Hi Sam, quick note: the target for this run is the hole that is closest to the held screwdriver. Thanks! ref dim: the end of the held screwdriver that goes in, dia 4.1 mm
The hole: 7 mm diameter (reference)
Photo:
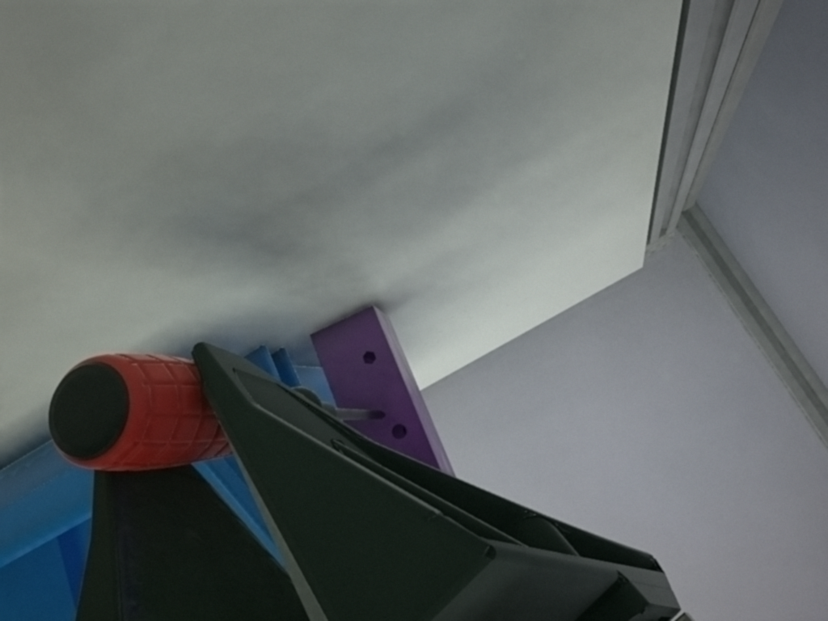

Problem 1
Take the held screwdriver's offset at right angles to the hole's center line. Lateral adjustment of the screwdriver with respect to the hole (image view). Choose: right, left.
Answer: Right
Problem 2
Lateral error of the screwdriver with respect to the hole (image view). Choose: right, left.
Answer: Left
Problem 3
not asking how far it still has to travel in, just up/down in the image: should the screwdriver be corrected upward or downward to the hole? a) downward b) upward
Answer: a
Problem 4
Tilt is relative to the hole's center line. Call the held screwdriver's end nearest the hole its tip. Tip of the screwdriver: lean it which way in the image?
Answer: Left
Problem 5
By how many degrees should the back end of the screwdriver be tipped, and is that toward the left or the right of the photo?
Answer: 5°, toward the right.
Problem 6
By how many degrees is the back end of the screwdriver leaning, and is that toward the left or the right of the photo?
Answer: 5°, toward the left.
